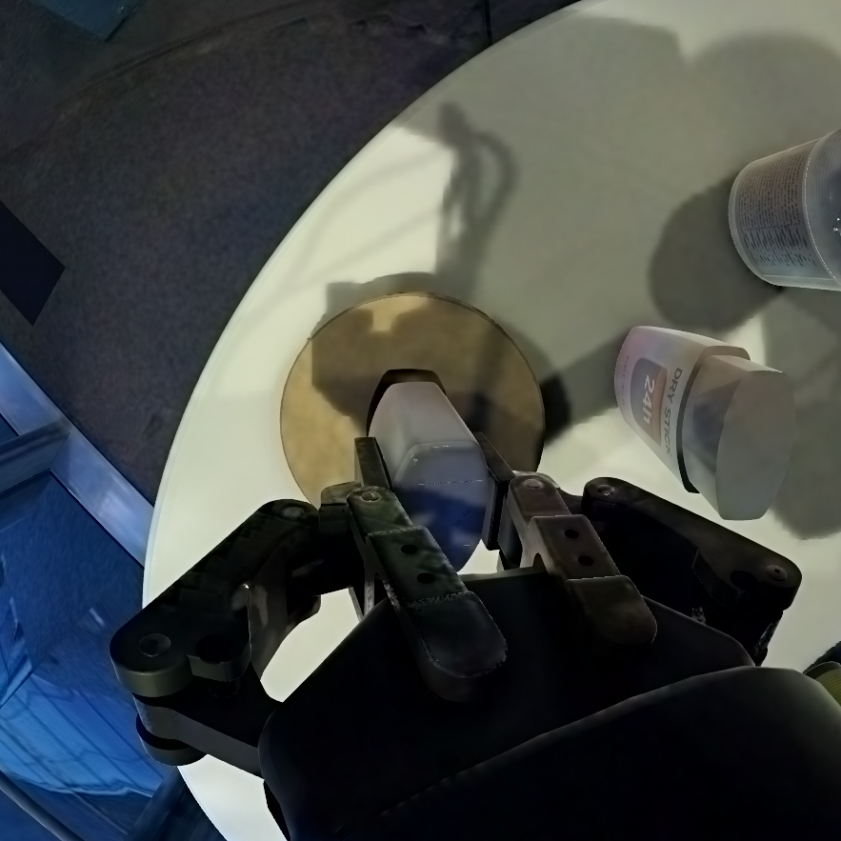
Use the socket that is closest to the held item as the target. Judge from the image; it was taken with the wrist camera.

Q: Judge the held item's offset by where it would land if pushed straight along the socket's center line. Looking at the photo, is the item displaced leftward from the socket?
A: No

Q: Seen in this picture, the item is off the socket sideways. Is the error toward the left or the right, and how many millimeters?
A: Toward the right, 2 mm

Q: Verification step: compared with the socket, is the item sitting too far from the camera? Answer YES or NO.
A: NO

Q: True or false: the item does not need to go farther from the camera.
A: False

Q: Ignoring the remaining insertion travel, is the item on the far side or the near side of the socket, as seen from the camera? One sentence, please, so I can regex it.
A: It is on the near side.

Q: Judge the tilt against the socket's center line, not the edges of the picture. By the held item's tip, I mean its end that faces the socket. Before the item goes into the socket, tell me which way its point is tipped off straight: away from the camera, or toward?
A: Toward

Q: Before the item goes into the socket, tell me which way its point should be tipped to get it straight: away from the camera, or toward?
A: Away

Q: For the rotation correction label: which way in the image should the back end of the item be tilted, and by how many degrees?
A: Left, 19°

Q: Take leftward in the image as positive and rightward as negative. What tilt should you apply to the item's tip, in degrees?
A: -19°
